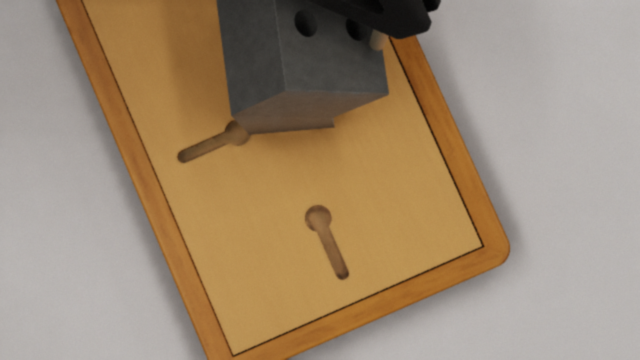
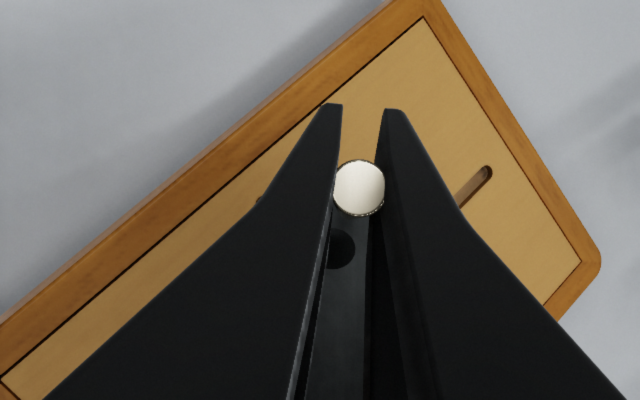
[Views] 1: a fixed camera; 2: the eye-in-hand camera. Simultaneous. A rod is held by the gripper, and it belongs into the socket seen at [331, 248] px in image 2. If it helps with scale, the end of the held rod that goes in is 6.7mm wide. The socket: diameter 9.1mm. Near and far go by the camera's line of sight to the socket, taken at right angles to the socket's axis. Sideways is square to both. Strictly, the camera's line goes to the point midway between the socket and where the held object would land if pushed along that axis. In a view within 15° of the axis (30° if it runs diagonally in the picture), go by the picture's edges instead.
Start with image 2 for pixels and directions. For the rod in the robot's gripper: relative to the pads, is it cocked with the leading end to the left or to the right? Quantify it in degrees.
right, 0.6°

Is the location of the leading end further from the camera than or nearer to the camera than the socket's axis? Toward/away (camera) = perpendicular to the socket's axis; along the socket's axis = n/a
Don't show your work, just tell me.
further

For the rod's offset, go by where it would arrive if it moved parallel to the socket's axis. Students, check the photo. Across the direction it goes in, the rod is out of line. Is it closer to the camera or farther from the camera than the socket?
Farther

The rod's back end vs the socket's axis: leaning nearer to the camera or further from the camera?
nearer

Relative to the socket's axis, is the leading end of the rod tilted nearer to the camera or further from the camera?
further

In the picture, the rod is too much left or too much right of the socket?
Too much right

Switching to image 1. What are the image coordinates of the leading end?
[376, 44]

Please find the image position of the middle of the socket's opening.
[356, 27]

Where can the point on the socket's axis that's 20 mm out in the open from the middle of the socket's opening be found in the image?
[395, 8]

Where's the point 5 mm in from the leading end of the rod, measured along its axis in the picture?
[379, 36]

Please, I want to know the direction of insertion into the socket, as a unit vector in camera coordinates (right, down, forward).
[-0.60, 0.21, 0.77]

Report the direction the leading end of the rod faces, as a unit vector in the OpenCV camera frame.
[-0.16, 0.43, 0.89]

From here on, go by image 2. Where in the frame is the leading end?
[349, 206]

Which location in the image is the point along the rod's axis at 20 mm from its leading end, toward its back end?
[353, 199]

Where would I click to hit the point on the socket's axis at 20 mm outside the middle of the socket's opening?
[334, 189]

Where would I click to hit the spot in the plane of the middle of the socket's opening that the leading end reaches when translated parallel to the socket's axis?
[348, 216]

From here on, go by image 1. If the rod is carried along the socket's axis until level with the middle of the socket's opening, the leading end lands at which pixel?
[369, 47]
